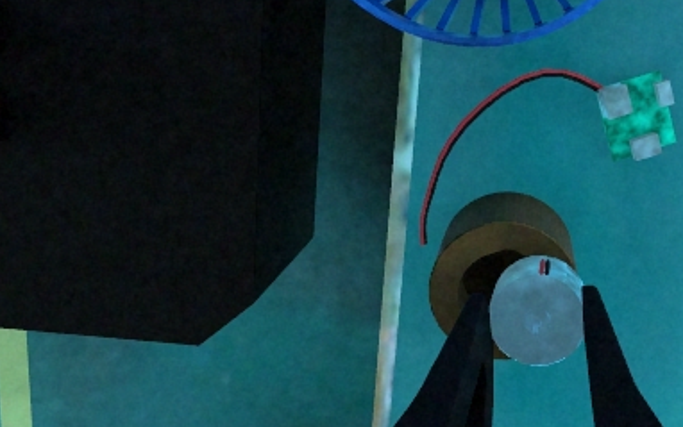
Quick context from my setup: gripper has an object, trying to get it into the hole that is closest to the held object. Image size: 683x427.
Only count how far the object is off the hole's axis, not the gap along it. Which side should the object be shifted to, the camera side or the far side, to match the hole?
The far side, 1.2 mm.
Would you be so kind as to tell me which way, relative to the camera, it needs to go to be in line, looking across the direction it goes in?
Away from the camera
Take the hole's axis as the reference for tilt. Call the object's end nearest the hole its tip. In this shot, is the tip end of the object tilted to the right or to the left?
It's tilted to the right.
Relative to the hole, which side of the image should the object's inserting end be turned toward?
Left
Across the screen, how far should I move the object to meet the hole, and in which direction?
9.3 mm to the left
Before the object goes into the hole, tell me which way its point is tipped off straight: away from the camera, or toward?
Away
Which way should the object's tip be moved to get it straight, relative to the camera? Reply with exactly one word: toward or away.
toward
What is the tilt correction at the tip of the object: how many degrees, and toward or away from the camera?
5.5° toward the camera
